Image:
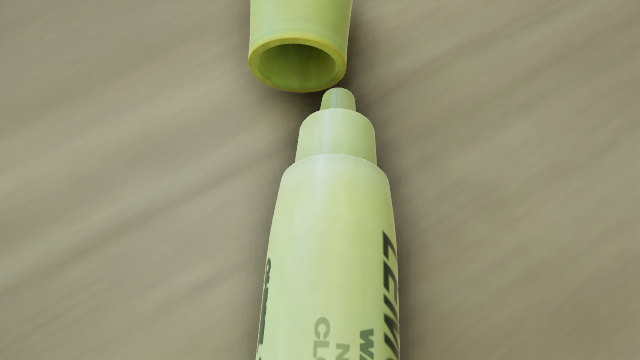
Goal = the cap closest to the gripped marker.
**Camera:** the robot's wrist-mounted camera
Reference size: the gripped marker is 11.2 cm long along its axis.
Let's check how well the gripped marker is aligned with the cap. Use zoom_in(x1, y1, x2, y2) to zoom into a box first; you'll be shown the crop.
zoom_in(190, 0, 500, 310)
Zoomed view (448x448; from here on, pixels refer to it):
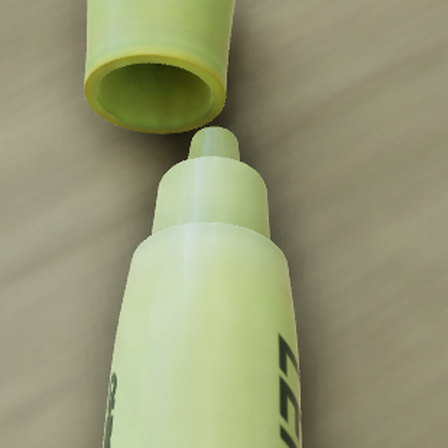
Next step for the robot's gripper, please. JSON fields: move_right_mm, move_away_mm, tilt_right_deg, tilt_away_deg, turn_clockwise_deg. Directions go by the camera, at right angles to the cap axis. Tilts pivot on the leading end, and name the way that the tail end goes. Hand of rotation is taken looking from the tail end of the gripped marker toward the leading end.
{"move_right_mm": -7.0, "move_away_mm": -3.6, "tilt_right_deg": 1, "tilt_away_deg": 11, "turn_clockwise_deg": 0}
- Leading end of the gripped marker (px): [215, 128]
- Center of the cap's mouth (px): [154, 97]
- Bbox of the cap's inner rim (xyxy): [96, 63, 212, 127]
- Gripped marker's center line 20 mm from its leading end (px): [209, 275]
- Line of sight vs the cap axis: 57 degrees
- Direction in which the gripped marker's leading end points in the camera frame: [0.05, -0.82, 0.57]
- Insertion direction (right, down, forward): [0.04, -0.92, 0.40]
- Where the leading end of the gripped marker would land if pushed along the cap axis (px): [215, 118]
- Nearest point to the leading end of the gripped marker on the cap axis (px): [153, 108]
